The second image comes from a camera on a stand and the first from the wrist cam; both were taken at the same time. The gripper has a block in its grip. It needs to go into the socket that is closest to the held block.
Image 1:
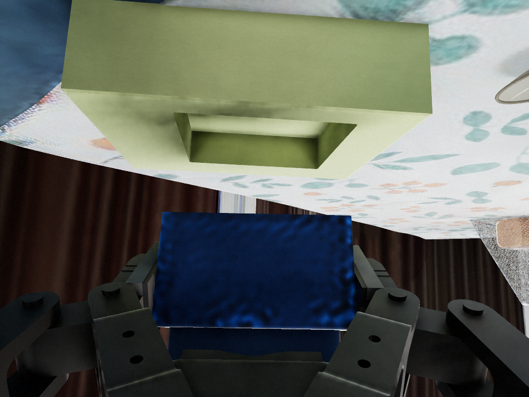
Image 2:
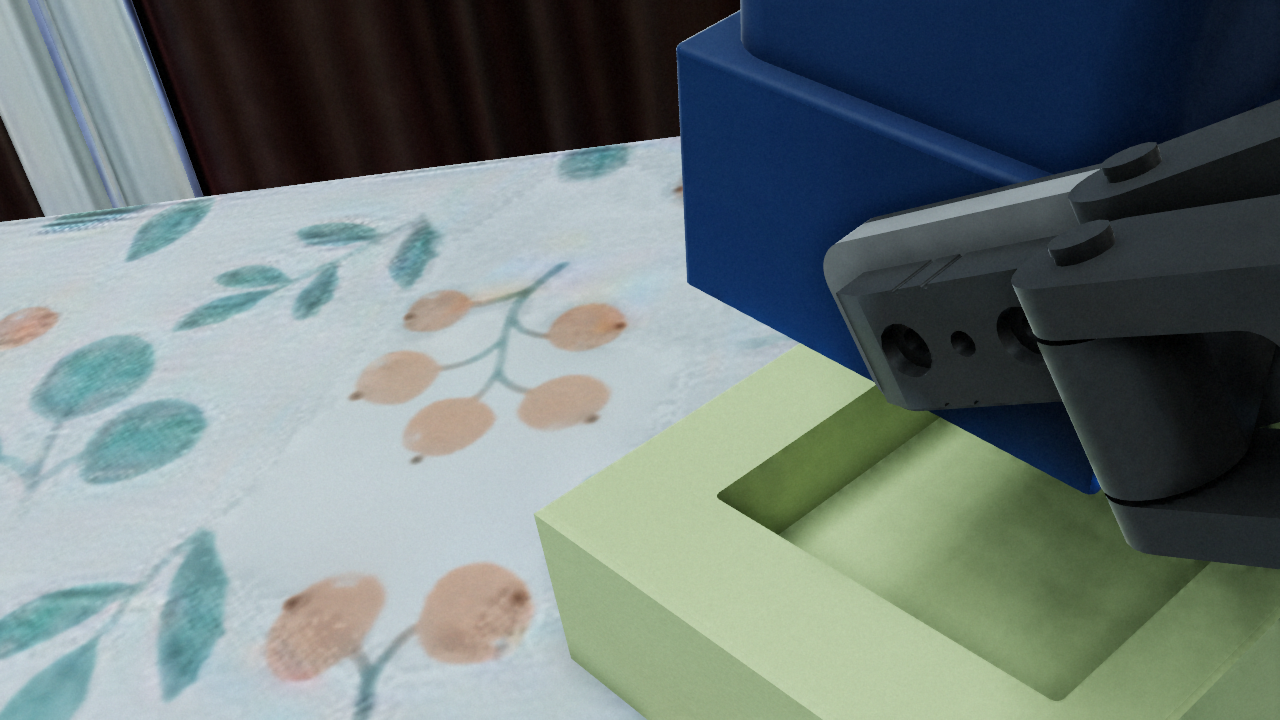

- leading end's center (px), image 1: x=257, y=236
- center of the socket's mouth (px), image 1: x=259, y=146
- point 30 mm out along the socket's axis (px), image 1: x=257, y=216
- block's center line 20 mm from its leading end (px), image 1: x=256, y=286
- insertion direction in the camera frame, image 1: [0.03, -0.98, 0.18]
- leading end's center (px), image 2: x=1007, y=263
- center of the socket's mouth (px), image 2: x=1009, y=476
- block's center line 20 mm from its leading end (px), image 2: x=1025, y=137
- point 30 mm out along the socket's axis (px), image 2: x=1007, y=310
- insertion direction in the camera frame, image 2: [0.16, 0.82, 0.55]
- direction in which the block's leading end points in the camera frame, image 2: [0.06, 0.76, 0.64]
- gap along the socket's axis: 38.0 mm
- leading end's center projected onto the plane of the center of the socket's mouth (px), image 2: x=1010, y=478
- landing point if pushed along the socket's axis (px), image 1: x=260, y=146

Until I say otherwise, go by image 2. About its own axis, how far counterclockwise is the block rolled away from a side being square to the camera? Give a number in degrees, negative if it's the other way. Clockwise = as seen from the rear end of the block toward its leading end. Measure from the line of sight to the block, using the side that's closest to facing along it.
-29

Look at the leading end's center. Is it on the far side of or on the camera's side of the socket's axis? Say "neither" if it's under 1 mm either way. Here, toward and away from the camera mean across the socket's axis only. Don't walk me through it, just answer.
neither

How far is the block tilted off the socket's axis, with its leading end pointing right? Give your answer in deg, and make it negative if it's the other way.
-7

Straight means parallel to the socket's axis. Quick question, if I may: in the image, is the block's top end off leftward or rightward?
It is off 7° rightward.

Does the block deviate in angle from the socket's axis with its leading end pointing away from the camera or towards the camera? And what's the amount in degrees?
5° away

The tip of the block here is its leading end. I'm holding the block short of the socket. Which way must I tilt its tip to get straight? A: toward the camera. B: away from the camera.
A

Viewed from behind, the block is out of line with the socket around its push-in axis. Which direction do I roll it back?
Clockwise

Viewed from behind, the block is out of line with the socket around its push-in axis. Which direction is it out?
Counterclockwise

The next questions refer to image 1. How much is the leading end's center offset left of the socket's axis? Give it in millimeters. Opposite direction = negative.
-0.4

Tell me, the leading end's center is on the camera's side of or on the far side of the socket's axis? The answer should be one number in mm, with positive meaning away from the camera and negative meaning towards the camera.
-0.5
